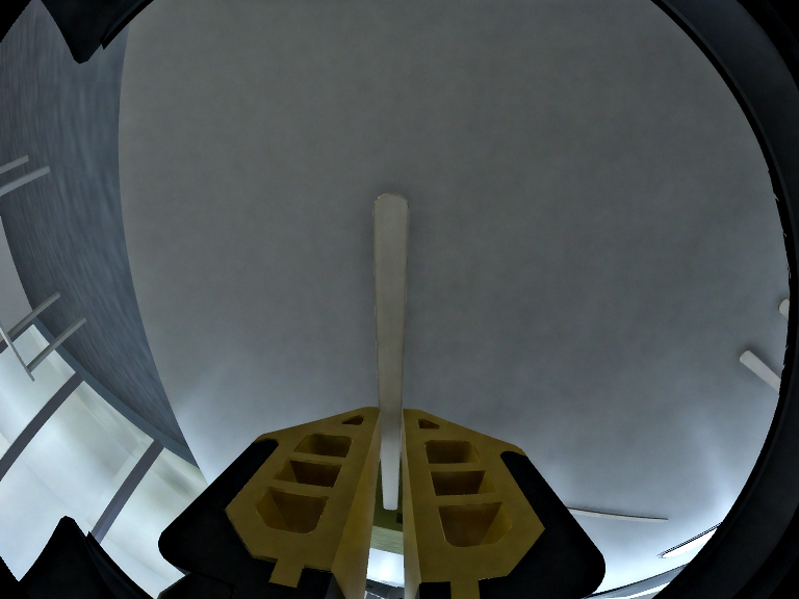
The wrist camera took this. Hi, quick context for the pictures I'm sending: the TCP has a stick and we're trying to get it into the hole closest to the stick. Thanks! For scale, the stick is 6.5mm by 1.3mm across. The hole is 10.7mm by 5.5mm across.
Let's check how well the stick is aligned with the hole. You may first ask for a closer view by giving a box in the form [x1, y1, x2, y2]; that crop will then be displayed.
[350, 440, 460, 550]
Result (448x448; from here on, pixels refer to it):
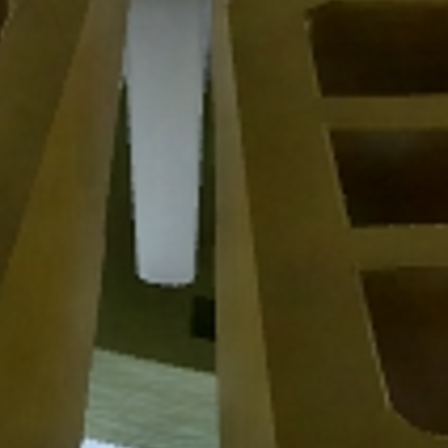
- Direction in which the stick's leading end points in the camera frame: [-0.02, 0.83, 0.55]
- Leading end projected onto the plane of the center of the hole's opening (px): [166, 299]
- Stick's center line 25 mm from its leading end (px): [166, 200]
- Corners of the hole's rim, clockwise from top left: [188, 294], [276, 311], [266, 351], [178, 333]
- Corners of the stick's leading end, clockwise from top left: [143, 273], [190, 277], [190, 287], [142, 283]
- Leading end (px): [166, 280]
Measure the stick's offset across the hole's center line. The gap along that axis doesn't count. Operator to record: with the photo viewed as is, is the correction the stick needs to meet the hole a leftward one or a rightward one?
Rightward
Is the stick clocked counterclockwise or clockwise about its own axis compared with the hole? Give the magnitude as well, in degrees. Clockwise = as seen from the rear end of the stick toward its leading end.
Counterclockwise, 9°
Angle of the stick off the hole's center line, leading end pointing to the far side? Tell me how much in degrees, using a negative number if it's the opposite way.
0
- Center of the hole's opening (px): [227, 322]
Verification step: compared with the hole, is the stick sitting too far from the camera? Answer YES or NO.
YES
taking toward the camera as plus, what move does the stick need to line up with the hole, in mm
+2.9 mm
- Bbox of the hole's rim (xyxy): [178, 294, 276, 351]
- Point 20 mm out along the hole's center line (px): [232, 268]
